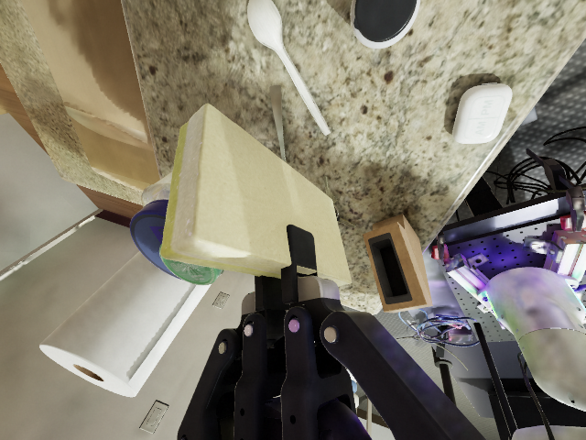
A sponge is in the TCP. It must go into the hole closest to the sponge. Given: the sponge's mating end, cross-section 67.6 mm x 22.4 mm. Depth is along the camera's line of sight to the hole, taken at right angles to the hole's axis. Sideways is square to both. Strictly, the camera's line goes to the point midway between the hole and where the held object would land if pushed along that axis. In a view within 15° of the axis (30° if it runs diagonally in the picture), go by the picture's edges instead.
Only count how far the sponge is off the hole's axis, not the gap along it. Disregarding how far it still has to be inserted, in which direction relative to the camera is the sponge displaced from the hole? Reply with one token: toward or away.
toward
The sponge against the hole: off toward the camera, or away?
toward the camera
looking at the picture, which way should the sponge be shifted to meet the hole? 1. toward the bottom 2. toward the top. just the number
2
